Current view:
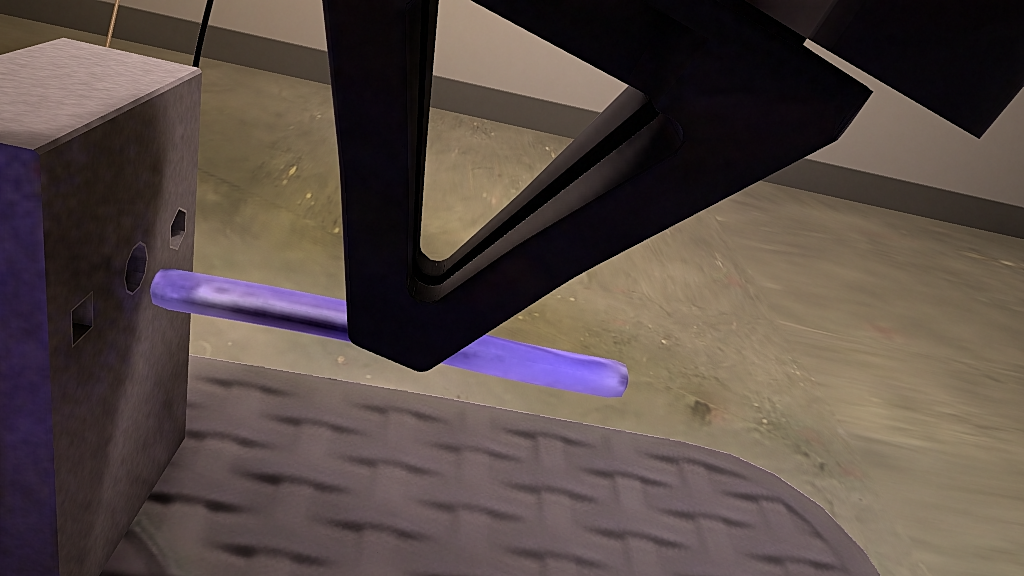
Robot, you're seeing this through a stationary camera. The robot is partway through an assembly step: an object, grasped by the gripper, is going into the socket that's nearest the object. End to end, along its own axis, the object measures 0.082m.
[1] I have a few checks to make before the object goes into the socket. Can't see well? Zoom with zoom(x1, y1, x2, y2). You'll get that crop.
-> zoom(50, 150, 340, 440)
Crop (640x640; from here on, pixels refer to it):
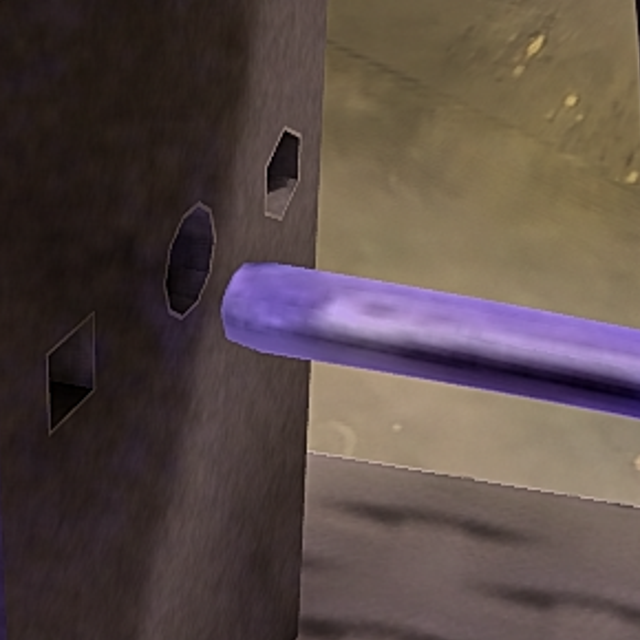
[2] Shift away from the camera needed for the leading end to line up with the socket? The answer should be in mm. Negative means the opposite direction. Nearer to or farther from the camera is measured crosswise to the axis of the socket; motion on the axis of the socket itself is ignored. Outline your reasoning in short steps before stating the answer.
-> Leading end at (229, 300), socket at (190, 260)
Gap along the axis ≈ 2.9 mm
Pushed straight in, it lands at (190, 292)
Its miss has a component of 6.8 px farther from the camera
Scale that way ≈ 5.13 px/mm
Offset = 6.8 / 5.13 = 1.3 mm
Final answer: -1.3
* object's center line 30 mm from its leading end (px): (624, 380)
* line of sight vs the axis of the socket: 70 degrees
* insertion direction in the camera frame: [-0.98, -0.20, -0.10]
